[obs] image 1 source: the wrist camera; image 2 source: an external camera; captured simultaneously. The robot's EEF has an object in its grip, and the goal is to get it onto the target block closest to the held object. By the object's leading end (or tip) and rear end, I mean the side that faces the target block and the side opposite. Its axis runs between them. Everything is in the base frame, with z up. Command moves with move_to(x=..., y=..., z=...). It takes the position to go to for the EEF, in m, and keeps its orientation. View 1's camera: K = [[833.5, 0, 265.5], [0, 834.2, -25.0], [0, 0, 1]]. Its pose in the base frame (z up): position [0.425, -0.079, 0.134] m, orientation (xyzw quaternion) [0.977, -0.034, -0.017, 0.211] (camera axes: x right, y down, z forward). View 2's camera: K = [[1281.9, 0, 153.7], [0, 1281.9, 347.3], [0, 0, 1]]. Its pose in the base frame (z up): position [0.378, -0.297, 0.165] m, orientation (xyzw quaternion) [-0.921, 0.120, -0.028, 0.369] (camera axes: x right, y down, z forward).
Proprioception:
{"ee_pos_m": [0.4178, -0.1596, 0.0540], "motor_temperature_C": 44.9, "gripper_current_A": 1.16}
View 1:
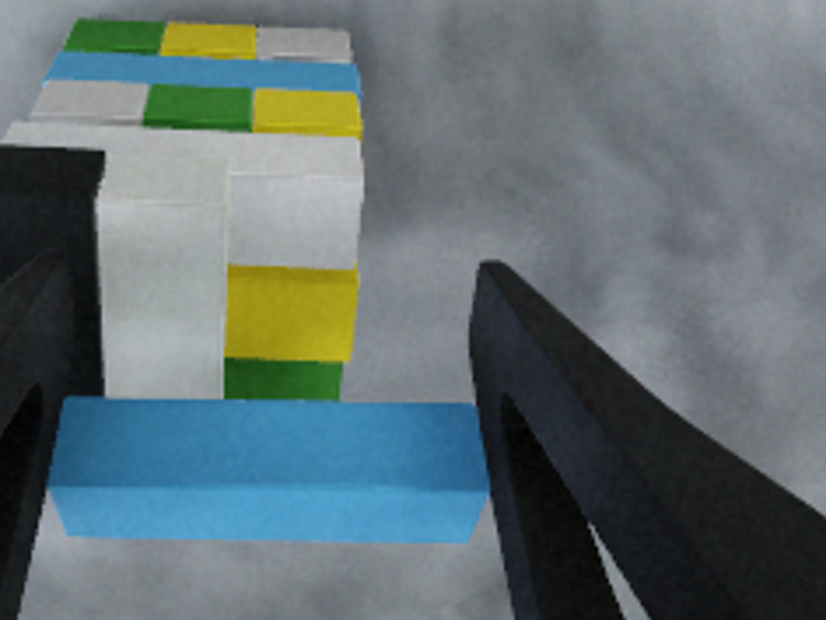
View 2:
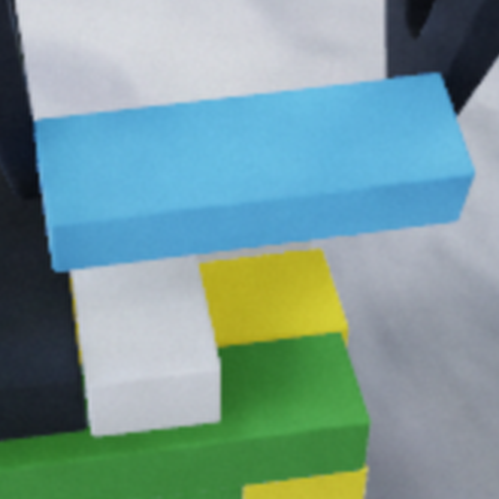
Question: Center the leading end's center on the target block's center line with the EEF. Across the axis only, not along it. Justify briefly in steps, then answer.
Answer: Now at [0.4178, -0.1596, 0.0540]
Move by [0.0028, -0.0004, 0.0000]
x: 0.4178 + 0.0028 = 0.4206
y: -0.1596 - 0.0004 = -0.1600
z: 0.0540 + 0.0000 = 0.0540
So: move_to(x=0.4206, y=-0.1600, z=0.0540)

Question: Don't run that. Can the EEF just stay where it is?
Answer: move_to(x=0.4178, y=-0.1596, z=0.0540)
